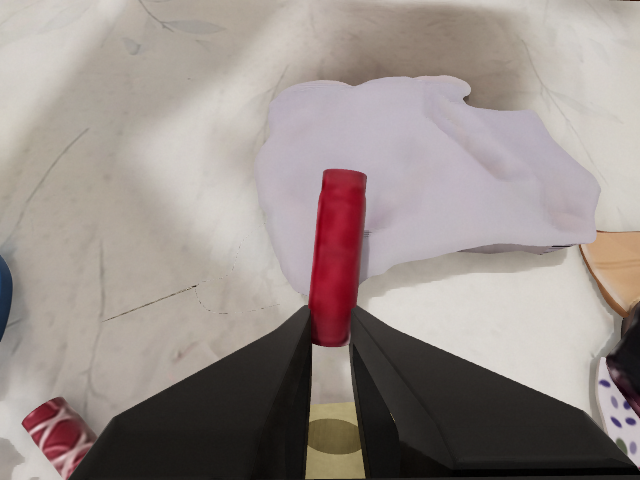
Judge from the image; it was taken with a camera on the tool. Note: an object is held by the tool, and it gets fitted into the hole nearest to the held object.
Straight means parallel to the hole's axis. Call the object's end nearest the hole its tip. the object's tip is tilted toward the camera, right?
no

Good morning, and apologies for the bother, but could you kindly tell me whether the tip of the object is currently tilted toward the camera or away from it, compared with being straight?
Away

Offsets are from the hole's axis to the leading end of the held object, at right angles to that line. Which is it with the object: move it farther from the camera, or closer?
Move it farther from the camera, 1.9 mm.

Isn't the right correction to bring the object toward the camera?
No

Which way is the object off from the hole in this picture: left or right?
left
